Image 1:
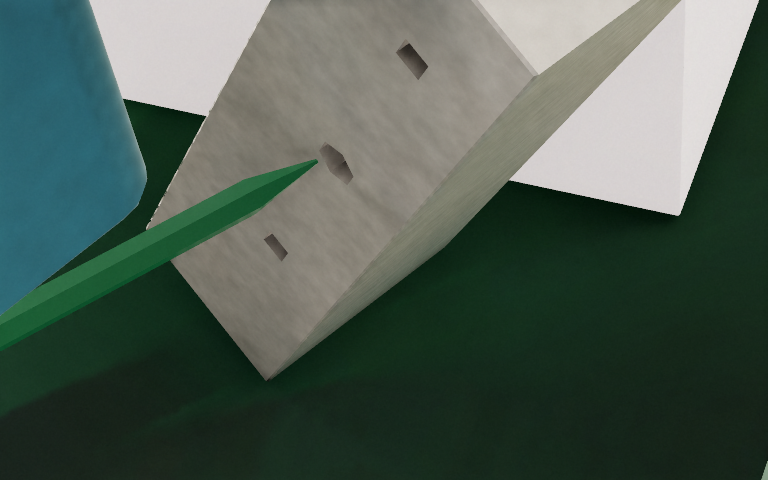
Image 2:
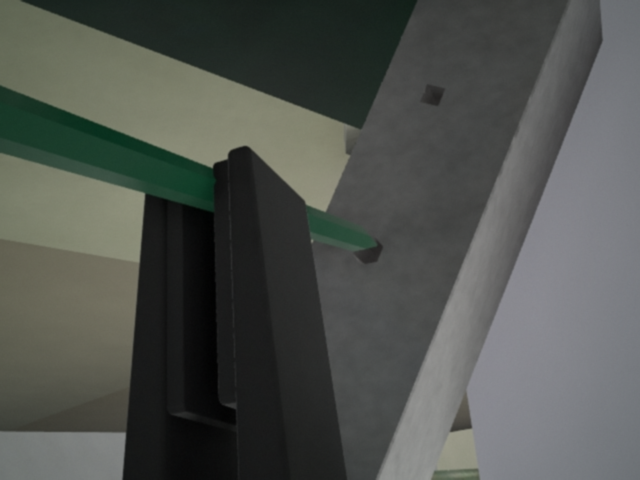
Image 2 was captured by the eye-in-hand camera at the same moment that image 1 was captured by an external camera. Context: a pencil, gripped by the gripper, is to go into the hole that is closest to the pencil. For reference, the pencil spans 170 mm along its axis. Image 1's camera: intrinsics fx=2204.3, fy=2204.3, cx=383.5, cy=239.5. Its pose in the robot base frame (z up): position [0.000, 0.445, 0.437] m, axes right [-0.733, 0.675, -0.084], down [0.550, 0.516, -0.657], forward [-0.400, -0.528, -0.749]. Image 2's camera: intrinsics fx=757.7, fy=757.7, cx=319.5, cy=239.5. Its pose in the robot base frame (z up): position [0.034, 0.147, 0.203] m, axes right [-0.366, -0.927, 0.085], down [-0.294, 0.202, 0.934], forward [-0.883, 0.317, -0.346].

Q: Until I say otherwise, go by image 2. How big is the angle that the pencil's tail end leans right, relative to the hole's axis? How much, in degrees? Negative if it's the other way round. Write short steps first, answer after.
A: Leading end at [375, 244]
50 mm back along its center line: [315, 224]
If it were straight, that would be at [312, 184]
The difference has a component of 1.3 px right
At about 3.98 px/mm, that's 1.3 / 3.98 = 0.3 mm
Its tail end leans asin(0.3 / 50) = 0° that way
Answer: 0
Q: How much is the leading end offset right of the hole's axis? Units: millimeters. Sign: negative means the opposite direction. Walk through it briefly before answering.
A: Leading end at [375, 244], hole at [367, 249]
Gap along the axis ≈ 2.1 mm
Pushed straight in, it lands at [378, 246]
Its miss has a component of 10.9 px right
Scale that way ≈ 3.22 px/mm
Offset = 10.9 / 3.22 = 3.4 mm
Answer: 3.4
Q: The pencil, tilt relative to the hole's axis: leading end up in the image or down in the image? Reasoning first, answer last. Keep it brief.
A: Leading end at [375, 244]
50 mm back along its center line: [315, 224]
If it were straight, that would be at [312, 184]
The difference has a component of 39.3 px down in the image
At about 3.97 px/mm, that's 39.3 / 3.97 = 9.9 mm
Its tail end leans asin(9.9 / 50) = 11° that way, so its leading end points up in the image
Answer: Up
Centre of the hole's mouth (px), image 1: [336, 163]
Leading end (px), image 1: [316, 161]
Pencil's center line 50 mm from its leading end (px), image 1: [111, 270]
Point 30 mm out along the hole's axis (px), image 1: [217, 249]
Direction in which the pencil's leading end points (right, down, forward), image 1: [0.73, -0.42, 0.55]
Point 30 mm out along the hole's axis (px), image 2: [331, 217]
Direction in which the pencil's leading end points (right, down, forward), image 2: [0.35, 0.10, 0.93]
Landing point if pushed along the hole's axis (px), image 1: [324, 155]
